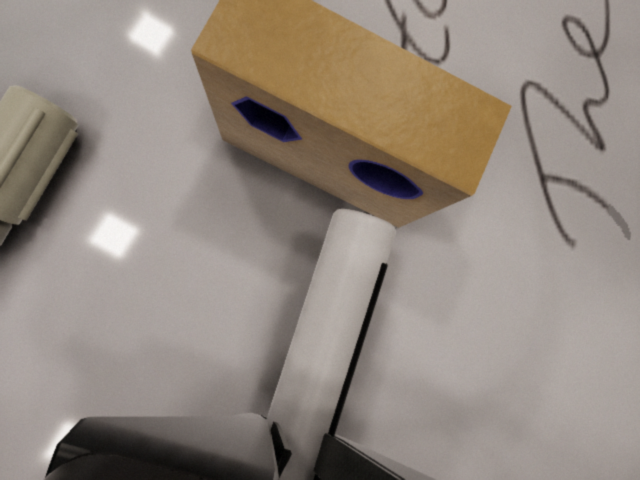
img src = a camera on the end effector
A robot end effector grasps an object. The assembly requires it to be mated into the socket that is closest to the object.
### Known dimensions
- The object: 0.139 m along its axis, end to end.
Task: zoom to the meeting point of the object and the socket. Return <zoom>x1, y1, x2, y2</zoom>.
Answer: <zoom>210, 30, 580, 400</zoom>
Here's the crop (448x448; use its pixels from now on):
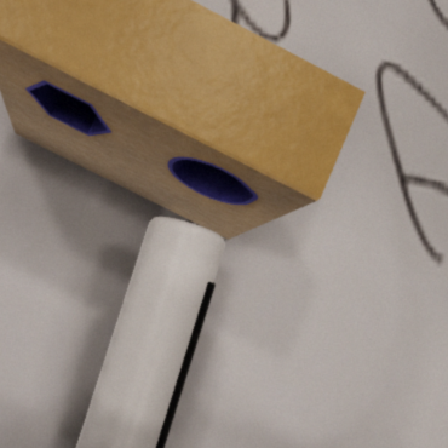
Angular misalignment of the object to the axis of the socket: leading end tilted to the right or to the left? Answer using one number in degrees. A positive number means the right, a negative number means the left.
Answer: -7
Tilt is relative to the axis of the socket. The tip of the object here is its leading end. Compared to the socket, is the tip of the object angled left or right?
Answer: Left.
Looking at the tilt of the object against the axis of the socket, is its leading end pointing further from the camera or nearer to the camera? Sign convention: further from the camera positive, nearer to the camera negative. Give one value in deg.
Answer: -6
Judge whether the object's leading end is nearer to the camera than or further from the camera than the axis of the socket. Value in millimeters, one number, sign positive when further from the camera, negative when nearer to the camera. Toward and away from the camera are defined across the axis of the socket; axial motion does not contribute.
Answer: -2
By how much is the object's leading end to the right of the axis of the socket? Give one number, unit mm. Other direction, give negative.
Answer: 0
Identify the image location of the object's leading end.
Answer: (189, 227)
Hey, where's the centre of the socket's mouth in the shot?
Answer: (211, 182)
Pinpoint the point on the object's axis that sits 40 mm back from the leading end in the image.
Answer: (131, 406)
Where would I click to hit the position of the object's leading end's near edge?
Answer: (192, 221)
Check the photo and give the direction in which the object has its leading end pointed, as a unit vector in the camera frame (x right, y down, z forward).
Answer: [0.31, -0.95, 0.05]
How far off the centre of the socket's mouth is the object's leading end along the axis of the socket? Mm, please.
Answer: 12 mm
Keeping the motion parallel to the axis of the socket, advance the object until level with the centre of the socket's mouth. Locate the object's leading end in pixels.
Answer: (211, 179)
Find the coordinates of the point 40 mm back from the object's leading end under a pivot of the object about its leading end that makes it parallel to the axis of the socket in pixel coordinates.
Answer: (108, 400)
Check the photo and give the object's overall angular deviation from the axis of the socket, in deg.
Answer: 9 deg
